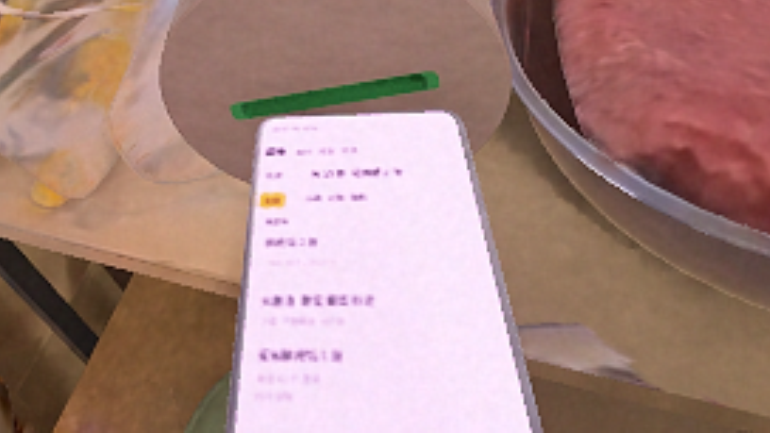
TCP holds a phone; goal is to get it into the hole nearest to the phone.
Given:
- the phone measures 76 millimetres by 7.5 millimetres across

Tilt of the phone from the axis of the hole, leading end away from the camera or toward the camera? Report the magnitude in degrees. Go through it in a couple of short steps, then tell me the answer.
If it were straight, the phone would be seen about 50° from end-on
It's seen about 48° from end-on
Its back end leans 50 - 48 = 2° toward the camera, so its leading end points away from the camera
Answer: away, 2°
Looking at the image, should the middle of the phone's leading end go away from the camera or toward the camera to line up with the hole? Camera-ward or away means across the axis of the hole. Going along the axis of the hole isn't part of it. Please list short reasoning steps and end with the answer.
Leading end at (357, 116), hole at (331, 96)
Gap along the axis ≈ 17.8 mm
Pushed straight in, it lands at (355, 81)
Its miss has a component of 15.1 px toward the camera
Scale that way ≈ 1.72 px/mm
Offset = 15.1 / 1.72 = 8.8 mm
Answer: away
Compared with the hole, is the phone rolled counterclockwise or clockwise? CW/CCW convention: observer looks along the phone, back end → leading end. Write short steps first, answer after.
Across its leading end, its midline runs from (267, 120) to (450, 112)
Matched to the hole, that would run from (270, 130) to (449, 101)
So it's rolled about 10° clockwise
Answer: clockwise
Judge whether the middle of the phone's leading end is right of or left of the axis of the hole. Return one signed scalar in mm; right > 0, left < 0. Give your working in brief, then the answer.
Leading end at (357, 116), hole at (331, 96)
Gap along the axis ≈ 17.8 mm
Pushed straight in, it lands at (355, 81)
Its miss has a component of 24.3 px right
Scale that way ≈ 2.46 px/mm
Offset = 24.3 / 2.46 = 9.9 mm
Answer: 9.9
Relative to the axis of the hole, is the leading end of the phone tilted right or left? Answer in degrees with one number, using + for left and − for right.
0
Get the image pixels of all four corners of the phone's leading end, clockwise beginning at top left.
(265, 113), (451, 106), (450, 118), (268, 126)
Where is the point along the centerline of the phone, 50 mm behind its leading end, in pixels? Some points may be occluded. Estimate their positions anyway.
(366, 241)
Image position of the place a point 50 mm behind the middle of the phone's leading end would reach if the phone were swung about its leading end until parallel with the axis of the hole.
(365, 243)
